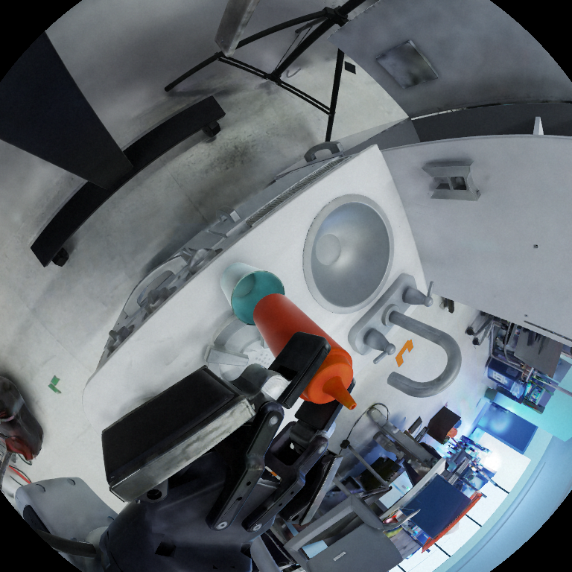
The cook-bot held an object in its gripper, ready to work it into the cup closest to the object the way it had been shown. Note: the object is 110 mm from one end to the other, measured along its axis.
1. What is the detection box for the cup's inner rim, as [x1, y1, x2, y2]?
[232, 272, 284, 324]
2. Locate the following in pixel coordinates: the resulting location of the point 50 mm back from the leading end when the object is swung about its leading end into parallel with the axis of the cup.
(304, 339)
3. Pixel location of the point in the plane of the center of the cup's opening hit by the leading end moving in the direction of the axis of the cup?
(268, 309)
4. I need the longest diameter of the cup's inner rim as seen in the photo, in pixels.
55 px
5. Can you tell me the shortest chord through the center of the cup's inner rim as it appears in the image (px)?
49 px
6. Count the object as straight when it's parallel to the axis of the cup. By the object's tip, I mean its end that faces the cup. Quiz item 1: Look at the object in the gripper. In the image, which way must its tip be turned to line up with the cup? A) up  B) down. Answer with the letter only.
B
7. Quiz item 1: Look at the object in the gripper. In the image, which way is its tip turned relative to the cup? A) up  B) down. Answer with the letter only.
A
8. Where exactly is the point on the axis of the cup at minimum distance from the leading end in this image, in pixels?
(263, 302)
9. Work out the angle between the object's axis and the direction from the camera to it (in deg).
31 degrees
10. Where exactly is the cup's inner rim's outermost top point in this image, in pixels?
(258, 272)
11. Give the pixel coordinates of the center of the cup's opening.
(259, 299)
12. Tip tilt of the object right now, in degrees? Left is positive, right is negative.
-4°
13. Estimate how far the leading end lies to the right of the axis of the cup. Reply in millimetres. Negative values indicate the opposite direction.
+8.2
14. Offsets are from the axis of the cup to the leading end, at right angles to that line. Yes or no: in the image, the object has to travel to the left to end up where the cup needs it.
Yes
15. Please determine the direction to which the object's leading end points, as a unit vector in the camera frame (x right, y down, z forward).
[-0.37, -0.31, 0.88]
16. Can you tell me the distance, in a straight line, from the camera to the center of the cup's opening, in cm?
19.7 cm
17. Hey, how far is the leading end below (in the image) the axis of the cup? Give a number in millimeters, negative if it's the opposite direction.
+10.0
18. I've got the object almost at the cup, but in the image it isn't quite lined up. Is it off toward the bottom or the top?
bottom
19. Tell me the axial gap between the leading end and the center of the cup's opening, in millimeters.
9.4 mm
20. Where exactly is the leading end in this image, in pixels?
(273, 312)
